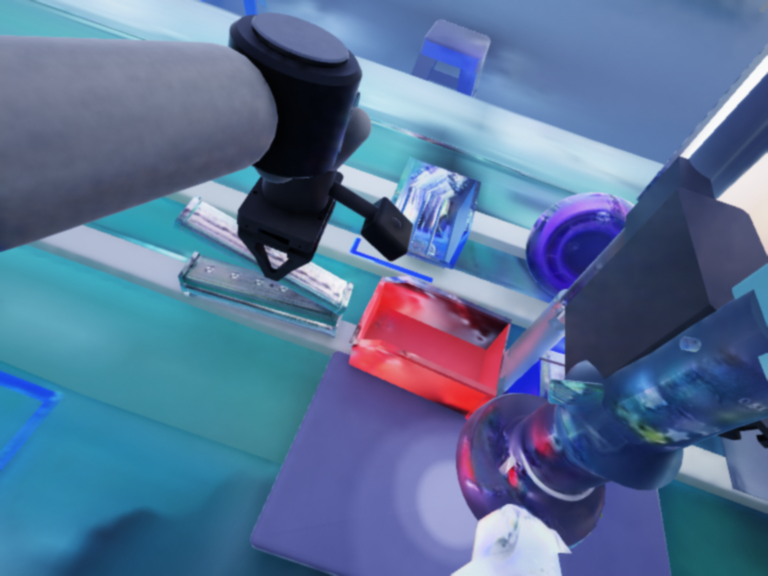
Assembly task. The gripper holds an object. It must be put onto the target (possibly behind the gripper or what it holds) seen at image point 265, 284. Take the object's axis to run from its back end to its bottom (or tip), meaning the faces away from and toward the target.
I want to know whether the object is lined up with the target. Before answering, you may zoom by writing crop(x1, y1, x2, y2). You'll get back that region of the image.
crop(130, 80, 430, 380)
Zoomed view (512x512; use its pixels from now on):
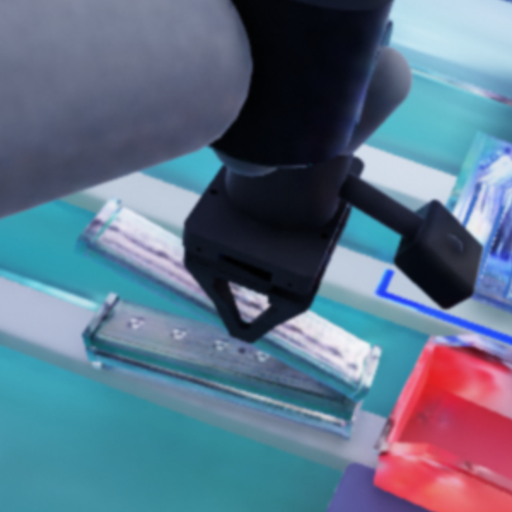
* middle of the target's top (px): (231, 349)
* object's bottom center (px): (236, 309)
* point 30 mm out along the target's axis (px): (230, 321)
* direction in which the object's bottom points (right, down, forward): [-0.53, 0.50, 0.69]
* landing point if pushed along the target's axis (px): (237, 363)
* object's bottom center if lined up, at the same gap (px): (229, 295)
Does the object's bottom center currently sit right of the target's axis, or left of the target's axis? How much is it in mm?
right, 4 mm
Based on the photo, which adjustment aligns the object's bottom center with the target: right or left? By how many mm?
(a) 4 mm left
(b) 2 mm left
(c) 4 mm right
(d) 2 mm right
a
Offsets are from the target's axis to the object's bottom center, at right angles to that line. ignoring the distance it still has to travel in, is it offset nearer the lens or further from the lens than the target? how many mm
nearer the lens, 11 mm
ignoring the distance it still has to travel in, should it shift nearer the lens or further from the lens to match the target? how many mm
further from the lens, 11 mm
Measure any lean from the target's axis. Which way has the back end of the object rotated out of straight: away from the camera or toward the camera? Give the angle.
Toward the camera, 5.3°
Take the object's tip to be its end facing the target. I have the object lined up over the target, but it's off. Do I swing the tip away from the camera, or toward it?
Toward the camera.
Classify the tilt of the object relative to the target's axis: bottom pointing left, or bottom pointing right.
left
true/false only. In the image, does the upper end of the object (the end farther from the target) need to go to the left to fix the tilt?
true
